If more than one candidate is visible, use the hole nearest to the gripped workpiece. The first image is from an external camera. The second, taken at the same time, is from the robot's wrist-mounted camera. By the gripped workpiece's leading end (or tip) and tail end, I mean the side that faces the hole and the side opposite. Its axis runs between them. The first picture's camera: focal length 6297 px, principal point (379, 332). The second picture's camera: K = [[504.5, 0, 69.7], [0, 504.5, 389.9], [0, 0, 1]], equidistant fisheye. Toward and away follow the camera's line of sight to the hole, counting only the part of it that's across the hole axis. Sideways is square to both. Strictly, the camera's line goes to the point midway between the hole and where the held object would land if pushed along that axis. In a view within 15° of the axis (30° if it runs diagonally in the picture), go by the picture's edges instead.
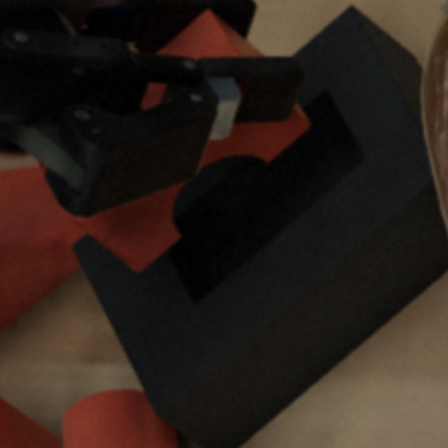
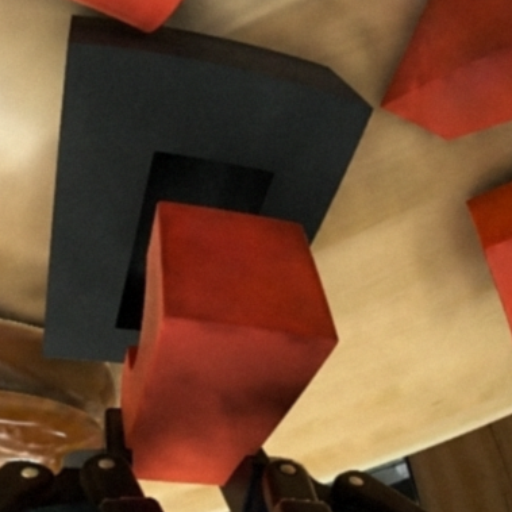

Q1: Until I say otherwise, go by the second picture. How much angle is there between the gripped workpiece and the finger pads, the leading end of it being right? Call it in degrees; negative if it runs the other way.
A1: +1.9
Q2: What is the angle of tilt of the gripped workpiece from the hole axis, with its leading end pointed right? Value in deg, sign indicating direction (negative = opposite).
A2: +4.0
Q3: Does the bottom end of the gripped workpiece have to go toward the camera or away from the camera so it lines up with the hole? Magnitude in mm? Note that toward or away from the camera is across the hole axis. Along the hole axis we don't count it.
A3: away, 3 mm
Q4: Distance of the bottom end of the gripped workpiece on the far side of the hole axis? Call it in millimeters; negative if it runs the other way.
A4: -3
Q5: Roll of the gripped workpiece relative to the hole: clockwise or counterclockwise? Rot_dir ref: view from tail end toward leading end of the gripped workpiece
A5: counterclockwise
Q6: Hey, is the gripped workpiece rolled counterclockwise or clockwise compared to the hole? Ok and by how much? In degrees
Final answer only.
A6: counterclockwise, 2.6 deg
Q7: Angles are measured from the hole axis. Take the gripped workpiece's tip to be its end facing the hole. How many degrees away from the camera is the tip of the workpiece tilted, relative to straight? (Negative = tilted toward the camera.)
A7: -1.5°
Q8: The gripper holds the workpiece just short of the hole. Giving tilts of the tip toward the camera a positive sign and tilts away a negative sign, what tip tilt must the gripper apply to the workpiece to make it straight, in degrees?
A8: -1.5°
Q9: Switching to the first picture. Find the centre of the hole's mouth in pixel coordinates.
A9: (260, 196)
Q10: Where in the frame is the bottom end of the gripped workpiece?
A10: (203, 165)
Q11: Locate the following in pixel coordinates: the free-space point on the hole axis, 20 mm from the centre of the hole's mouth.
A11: (224, 169)
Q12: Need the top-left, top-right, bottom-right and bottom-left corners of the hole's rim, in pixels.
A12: (157, 234), (326, 88), (366, 158), (194, 305)
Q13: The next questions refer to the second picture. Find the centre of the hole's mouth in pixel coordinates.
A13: (186, 258)
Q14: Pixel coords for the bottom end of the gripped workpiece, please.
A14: (198, 311)
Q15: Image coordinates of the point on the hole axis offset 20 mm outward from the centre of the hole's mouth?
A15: (195, 299)
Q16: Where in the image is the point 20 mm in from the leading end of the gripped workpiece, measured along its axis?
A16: (203, 367)
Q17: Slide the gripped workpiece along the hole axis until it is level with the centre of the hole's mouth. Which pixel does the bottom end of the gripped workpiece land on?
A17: (186, 250)
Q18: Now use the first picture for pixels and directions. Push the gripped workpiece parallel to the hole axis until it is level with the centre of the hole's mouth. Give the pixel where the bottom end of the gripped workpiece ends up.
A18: (254, 204)
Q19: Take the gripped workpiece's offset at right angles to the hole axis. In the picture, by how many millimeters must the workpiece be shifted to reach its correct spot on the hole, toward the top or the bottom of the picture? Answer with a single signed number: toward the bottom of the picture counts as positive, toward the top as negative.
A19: -3 mm
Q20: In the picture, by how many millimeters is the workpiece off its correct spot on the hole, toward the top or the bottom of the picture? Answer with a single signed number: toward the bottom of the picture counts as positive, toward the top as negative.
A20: +3 mm
